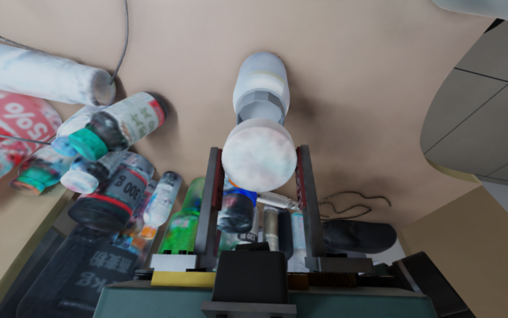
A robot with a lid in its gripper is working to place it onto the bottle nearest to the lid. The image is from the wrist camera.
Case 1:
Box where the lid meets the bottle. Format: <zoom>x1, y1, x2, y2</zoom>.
<zoom>190, 70, 330, 210</zoom>
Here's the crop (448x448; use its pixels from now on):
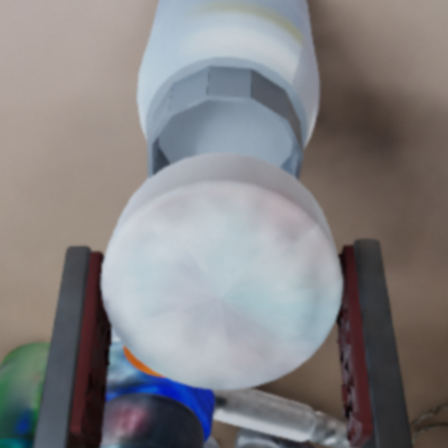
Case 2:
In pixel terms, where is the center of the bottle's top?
(223, 166)
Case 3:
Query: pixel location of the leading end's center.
(222, 255)
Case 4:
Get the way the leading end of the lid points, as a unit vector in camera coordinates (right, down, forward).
[0.05, -0.49, 0.87]
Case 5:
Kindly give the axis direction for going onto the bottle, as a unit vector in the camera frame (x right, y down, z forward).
[0.06, -0.72, 0.69]
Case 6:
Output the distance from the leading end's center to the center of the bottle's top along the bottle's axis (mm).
40.5 mm
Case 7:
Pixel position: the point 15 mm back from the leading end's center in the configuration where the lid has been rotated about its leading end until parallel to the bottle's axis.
(220, 301)
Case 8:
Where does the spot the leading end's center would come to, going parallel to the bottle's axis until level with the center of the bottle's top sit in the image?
(227, 157)
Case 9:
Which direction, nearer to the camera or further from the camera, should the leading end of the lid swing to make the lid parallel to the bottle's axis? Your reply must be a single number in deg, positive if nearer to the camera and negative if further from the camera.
17
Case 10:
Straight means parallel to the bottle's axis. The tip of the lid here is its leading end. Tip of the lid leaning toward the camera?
No
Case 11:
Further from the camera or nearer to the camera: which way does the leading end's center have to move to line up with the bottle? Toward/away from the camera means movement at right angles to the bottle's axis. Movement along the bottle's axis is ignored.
further
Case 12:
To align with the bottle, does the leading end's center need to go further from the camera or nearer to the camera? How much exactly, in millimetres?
further, 3.2 mm
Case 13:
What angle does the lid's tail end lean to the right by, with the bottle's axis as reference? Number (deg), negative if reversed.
0
